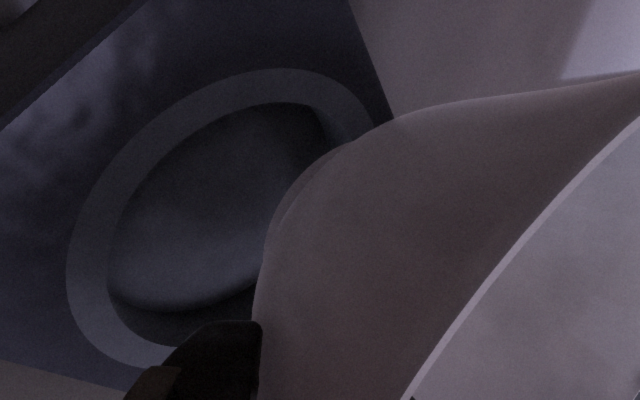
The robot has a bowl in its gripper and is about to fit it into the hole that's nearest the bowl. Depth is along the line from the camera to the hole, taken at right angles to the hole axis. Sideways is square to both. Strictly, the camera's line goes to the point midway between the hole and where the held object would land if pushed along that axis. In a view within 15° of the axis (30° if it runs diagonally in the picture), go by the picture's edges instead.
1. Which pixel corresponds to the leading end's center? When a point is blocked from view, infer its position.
(348, 230)

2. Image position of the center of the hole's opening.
(253, 236)

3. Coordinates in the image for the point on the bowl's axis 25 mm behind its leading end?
(410, 277)

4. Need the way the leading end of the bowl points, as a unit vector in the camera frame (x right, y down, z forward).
[-0.58, -0.42, 0.70]

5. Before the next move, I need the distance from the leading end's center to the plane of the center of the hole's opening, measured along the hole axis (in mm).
19 mm

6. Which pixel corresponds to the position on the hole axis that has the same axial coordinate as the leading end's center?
(289, 274)

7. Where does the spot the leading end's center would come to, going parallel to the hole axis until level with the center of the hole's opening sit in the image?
(308, 197)

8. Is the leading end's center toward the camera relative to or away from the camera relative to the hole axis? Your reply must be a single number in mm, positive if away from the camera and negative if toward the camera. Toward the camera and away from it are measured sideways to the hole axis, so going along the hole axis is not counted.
+7

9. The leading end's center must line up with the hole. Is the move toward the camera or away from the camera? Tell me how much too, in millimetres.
Toward, 7 mm

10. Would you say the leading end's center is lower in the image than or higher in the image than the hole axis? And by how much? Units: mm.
Higher, 20 mm

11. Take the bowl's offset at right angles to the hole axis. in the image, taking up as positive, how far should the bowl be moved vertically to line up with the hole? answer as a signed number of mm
-20 mm

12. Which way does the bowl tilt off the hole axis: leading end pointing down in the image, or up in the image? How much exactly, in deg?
Down, 2°

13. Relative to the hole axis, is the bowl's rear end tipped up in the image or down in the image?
Up

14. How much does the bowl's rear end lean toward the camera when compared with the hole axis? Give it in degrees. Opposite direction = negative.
+7
